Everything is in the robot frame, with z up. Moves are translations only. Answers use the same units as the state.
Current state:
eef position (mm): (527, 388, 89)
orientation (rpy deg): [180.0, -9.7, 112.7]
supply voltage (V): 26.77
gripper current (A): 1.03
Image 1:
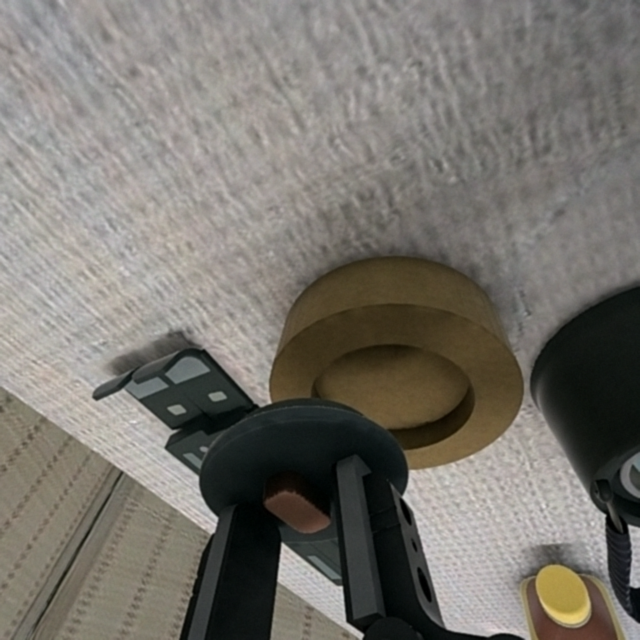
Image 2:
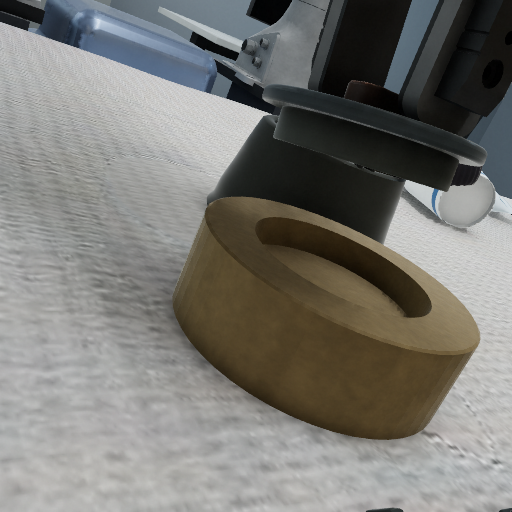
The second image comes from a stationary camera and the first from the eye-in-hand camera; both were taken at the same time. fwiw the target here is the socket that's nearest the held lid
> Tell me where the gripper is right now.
(527, 388, 89)
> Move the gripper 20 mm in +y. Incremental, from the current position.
(0, 20, 0)
